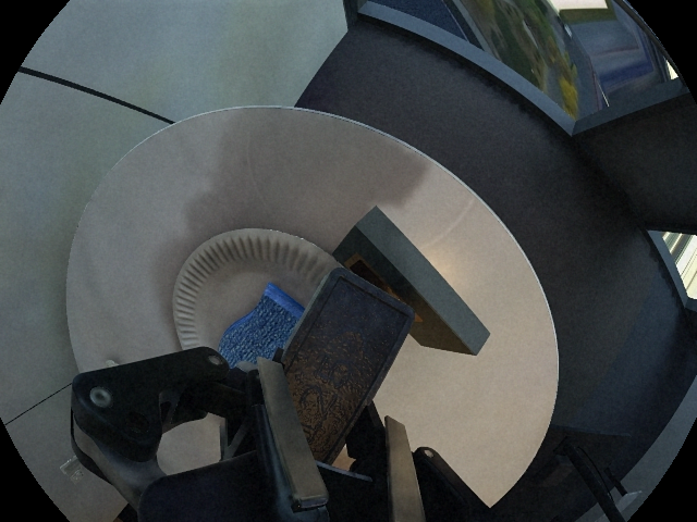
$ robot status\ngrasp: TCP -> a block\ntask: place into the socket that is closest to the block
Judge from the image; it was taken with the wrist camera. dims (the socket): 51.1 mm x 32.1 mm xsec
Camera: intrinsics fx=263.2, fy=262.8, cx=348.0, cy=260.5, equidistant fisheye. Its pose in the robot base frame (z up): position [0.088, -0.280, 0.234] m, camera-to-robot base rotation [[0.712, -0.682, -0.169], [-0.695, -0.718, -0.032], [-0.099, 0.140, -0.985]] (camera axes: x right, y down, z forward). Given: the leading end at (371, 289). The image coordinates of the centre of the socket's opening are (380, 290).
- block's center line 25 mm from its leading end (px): (349, 330)
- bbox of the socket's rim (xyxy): [348, 258, 417, 316]
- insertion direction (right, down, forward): [0.68, -0.67, 0.30]
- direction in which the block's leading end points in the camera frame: [0.48, -0.84, 0.25]
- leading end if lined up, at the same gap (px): (368, 304)
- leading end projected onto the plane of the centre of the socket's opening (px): (385, 274)

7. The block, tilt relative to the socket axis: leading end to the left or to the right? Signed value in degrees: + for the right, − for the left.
-15

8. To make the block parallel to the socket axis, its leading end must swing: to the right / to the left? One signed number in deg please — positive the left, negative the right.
-15

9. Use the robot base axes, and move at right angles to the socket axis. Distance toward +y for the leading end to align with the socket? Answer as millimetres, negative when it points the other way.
-10.3

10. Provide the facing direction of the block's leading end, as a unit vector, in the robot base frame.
[0.87, 0.27, -0.41]

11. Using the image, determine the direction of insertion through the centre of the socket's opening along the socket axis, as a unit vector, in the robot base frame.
[0.89, 0.00, -0.46]

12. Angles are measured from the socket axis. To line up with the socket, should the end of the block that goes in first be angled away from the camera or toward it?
away

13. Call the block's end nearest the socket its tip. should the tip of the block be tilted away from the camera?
yes

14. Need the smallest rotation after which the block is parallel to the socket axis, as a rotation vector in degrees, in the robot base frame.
[-7, 2, -14]

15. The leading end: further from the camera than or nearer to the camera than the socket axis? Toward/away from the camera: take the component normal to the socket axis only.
nearer

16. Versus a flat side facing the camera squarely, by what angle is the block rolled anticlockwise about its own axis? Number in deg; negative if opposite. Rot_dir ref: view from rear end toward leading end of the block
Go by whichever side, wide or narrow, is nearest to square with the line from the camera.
-14
